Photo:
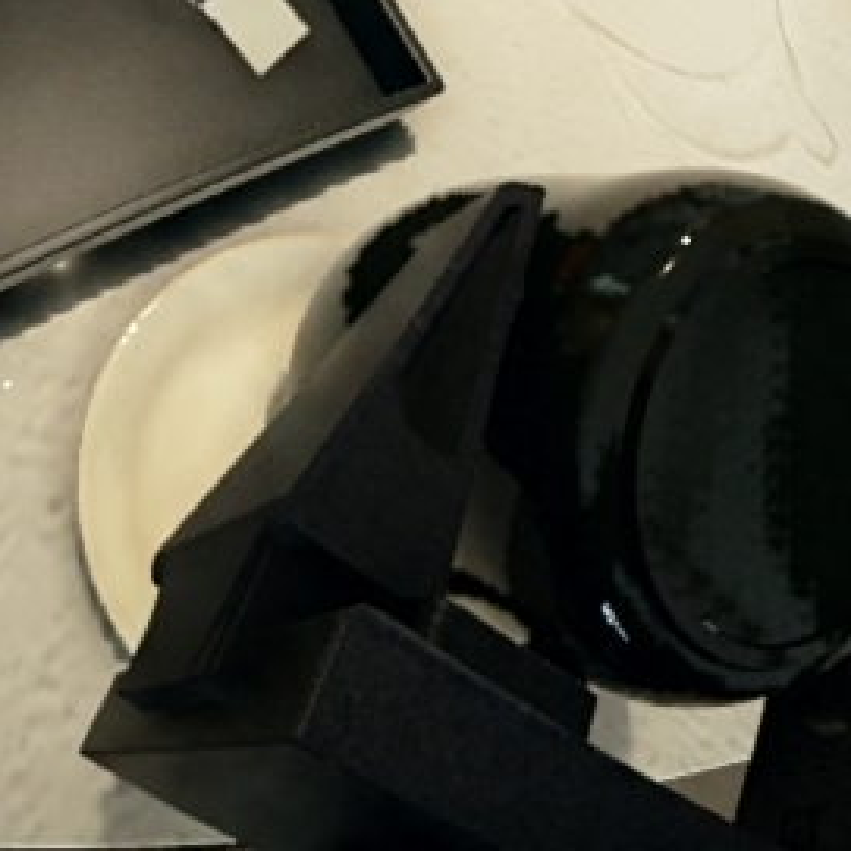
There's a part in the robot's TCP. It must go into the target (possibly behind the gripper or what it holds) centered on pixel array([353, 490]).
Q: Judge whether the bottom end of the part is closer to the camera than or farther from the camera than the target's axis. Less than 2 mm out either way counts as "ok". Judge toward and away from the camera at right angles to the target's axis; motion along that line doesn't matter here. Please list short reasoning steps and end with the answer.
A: Leading end at [491, 397], target at [353, 490]
Gap along the axis ≈ 17.9 mm
Pushed straight in, it lands at [454, 415]
Its miss has a component of 122.8 px farther from the camera
Scale that way ≈ 4.16 px/mm
Offset = 122.8 / 4.16 = 29.5 mm
Final answer: Farther
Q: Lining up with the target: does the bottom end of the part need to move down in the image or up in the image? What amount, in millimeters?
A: 6.4 mm down
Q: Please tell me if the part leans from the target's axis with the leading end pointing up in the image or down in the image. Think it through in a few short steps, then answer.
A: Leading end at [491, 397]
50 mm back along its center line: [626, 424]
If it were straight, that would be at [631, 331]
The difference has a component of 82.2 px down in the image
At about 6.07 px/mm, that's 82.2 / 6.07 = 13.5 mm
Its tail end leans asin(13.5 / 50) = 16° that way, so its leading end points up in the image
Final answer: Up
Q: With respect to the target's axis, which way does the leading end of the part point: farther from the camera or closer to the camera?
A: Farther
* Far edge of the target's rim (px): [549, 404]
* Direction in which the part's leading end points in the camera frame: [-0.50, 0.00, 0.87]
